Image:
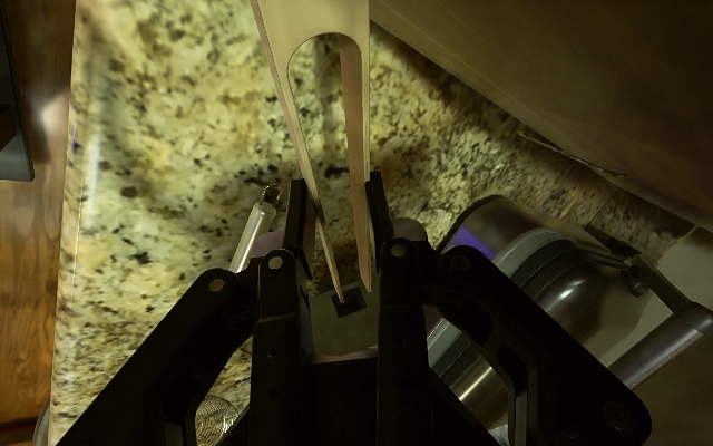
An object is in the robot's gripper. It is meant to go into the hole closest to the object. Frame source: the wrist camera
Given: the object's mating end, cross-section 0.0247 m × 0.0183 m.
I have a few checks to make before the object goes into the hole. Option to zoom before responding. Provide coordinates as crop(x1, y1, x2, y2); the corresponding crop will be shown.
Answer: crop(300, 230, 420, 350)
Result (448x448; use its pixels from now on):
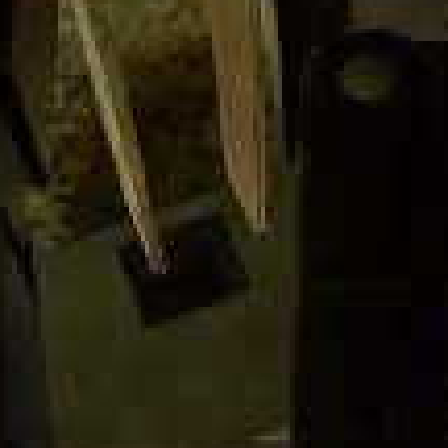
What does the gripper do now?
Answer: Swing the object's back end 5.0° right, pivoting on its leading end. Shift the object 2.0 mm left. Then slide it straight in.
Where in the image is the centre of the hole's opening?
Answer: (184, 267)
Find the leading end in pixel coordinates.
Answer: (197, 221)
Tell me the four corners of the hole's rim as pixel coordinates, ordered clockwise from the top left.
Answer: (116, 247), (220, 209), (252, 287), (145, 328)
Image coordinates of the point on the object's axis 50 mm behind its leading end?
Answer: (181, 123)
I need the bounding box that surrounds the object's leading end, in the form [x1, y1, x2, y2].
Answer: [129, 166, 266, 279]
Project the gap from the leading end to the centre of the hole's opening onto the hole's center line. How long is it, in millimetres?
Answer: Hard to tell from this far: about 14 to 44 mm. A closer look would settle it.
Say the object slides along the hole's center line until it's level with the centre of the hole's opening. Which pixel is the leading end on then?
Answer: (192, 269)
